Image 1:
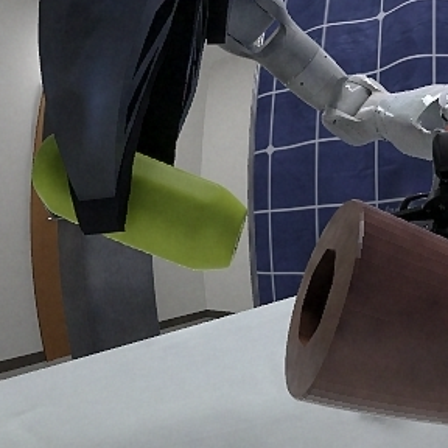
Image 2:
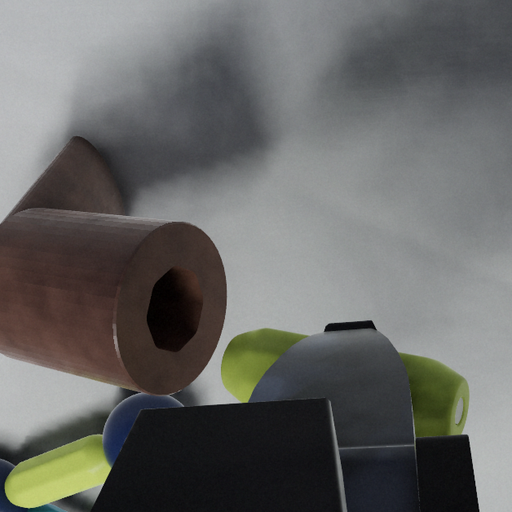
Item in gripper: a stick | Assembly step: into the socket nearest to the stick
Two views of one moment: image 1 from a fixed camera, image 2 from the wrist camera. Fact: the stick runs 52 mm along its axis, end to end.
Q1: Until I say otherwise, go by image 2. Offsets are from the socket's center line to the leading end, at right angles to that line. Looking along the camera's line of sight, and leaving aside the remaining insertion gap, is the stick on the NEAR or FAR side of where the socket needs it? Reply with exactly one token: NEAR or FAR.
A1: FAR
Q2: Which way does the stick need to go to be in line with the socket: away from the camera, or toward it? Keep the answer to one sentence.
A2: It needs to go toward the camera.
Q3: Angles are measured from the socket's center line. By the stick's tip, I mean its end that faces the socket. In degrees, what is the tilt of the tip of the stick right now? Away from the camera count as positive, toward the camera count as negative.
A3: -3.7°
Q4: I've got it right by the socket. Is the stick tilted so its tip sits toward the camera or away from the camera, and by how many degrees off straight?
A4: Tip toward the camera, 3.7°
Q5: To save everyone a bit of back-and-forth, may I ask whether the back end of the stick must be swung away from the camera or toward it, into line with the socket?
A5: Toward
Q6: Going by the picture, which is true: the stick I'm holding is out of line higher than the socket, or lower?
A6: lower
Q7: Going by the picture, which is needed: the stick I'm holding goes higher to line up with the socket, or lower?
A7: higher
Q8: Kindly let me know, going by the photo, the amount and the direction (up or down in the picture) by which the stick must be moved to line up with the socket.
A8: Up, 10 mm
